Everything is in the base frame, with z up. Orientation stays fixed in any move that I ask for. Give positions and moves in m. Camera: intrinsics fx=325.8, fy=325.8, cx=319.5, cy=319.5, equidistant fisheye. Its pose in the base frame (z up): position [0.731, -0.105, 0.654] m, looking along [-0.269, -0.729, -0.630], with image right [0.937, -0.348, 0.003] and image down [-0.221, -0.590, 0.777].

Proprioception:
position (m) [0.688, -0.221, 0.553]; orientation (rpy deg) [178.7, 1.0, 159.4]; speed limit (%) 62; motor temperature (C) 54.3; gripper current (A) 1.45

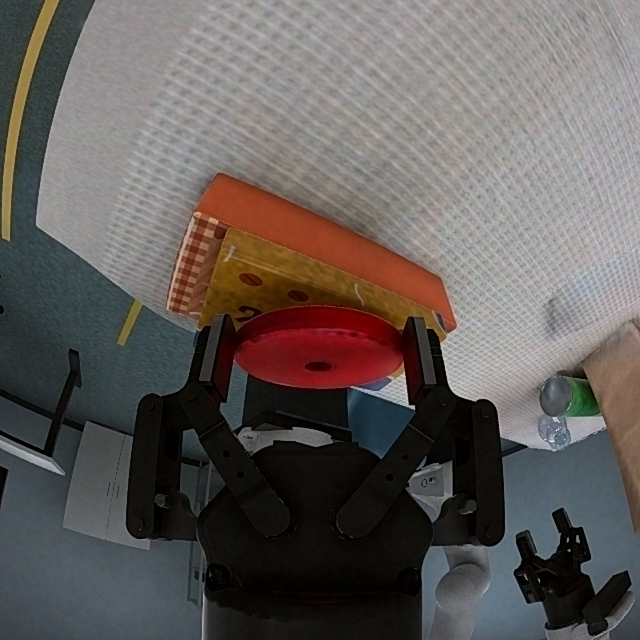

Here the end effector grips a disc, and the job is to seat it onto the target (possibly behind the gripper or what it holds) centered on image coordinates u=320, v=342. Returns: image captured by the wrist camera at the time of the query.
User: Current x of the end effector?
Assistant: 0.688
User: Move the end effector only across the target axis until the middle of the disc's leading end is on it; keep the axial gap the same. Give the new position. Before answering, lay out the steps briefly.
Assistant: Now at [0.688, -0.221, 0.553]
Move by [-0.006, -0.017, 0.000]
x: 0.688 - 0.006 = 0.682
y: -0.221 - 0.017 = -0.238
z: 0.553 + 0.000 = 0.553
=> [0.682, -0.238, 0.553]
